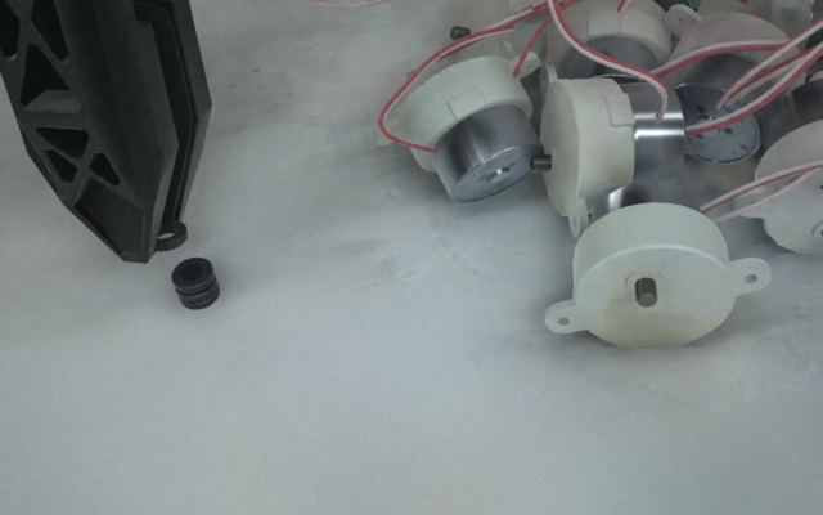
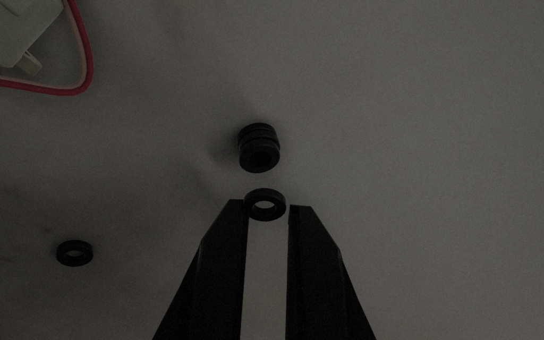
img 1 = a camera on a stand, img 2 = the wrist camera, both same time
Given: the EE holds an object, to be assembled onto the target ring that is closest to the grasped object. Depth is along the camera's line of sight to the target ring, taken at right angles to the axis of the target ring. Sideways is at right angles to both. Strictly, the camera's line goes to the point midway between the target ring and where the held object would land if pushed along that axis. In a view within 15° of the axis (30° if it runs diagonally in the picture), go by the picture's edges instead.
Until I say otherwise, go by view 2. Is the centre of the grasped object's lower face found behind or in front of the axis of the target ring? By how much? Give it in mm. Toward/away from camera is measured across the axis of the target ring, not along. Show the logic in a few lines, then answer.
View 2: leading end at (264, 201), target ring at (259, 159)
View 1: leading end at (166, 239), target ring at (191, 271)
Let g be the gap along the axis, d the offset away from view 2's camera, and s the offset to the right in view 2
s ≈ -1.1 mm
In view 2 it looks 9.1 mm out along the axis: 0.73 g + 0.69 d = 9.1
In view 1 it looks -2.4 mm across the axis (right is positive): -0.91 d - 0.41 s = -2.4
Solving: g = 9.5 mm, d = 3.1 mm
=> Behind, 3.1 mm

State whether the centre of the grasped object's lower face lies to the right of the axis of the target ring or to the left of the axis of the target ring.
Left
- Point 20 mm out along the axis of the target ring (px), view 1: (166, 207)
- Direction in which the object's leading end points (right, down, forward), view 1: [0.08, 0.81, 0.58]
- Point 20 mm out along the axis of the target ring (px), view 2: (276, 228)
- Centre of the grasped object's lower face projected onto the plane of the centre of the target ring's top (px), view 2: (257, 169)
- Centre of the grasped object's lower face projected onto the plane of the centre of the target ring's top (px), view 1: (179, 269)
